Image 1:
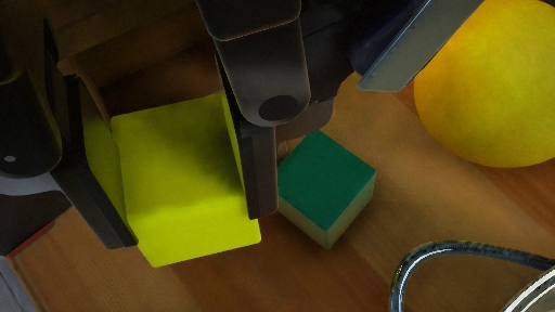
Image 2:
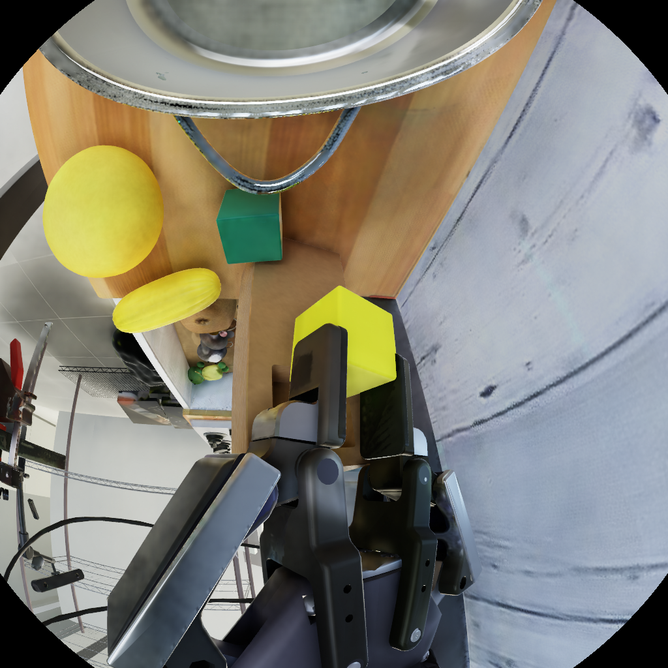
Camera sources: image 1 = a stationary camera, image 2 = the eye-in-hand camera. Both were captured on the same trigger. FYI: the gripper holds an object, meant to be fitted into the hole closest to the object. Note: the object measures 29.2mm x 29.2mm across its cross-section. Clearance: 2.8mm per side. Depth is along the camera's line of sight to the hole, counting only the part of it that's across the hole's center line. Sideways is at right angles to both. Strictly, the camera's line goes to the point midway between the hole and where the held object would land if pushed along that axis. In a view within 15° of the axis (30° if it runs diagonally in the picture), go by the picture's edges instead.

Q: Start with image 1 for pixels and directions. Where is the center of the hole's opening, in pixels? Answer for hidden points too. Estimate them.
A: [158, 74]

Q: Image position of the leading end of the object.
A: [181, 135]

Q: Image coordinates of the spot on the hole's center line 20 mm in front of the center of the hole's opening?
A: [189, 140]

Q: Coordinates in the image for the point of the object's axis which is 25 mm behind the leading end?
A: [195, 218]

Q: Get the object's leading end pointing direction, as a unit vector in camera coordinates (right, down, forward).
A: [-0.23, -0.83, 0.51]

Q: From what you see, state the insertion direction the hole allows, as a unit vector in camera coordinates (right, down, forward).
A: [-0.44, -0.80, 0.41]

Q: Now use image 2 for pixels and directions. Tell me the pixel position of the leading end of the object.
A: [320, 358]

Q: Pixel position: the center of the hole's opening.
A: [313, 406]

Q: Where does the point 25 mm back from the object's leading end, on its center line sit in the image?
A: [362, 336]

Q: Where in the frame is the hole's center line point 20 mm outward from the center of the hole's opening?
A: [336, 389]

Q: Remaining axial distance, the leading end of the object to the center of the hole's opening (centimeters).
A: 0.66 cm

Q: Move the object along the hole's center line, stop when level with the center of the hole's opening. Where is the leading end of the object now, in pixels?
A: [314, 365]

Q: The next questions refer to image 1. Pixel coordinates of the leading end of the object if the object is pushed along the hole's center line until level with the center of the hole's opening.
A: [172, 116]

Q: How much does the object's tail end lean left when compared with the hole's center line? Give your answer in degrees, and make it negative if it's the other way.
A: 12.3

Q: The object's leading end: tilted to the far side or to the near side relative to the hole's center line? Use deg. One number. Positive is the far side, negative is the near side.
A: 5.5

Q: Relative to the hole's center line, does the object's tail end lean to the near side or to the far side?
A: Near side

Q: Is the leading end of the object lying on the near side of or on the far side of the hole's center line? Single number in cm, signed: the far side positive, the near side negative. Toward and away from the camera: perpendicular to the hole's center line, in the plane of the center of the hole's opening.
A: 1.93

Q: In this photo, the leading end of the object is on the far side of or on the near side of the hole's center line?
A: Far side
